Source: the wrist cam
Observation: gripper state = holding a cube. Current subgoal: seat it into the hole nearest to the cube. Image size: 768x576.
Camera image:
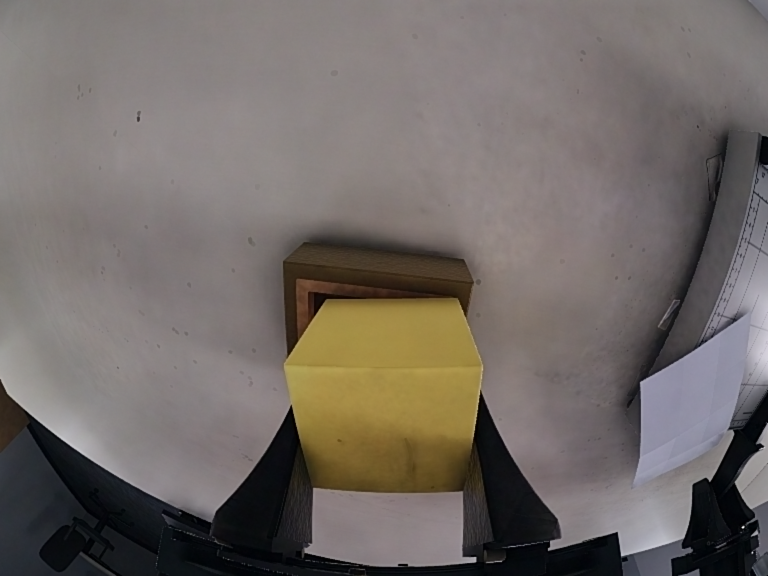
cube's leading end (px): (392, 356)
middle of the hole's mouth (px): (368, 354)
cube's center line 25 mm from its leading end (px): (390, 386)
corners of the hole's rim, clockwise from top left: (307, 291), (439, 306), (420, 405), (310, 391)
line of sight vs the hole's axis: 35°
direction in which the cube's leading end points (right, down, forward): [0.07, -0.31, 0.95]
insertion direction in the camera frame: [0.08, -0.39, 0.92]
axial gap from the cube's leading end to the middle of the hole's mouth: 3.2 mm
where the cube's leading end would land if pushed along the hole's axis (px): (393, 352)
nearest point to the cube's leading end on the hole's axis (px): (367, 357)
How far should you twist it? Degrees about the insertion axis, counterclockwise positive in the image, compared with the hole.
-7
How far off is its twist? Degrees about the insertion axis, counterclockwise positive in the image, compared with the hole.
+7
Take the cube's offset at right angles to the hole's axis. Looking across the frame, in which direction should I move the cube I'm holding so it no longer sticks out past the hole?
To the left.
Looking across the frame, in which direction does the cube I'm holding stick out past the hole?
To the right.
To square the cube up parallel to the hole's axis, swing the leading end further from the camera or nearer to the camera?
nearer
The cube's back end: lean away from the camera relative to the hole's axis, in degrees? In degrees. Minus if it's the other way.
-5
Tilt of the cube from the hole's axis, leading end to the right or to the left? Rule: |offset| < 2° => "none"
none
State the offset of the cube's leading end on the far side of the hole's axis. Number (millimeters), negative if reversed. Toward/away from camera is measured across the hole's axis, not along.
-3.2
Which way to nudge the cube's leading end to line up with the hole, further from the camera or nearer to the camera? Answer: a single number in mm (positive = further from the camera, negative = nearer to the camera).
3.2
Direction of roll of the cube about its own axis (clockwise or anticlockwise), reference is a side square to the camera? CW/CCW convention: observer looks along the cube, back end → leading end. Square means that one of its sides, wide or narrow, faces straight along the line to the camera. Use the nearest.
anticlockwise
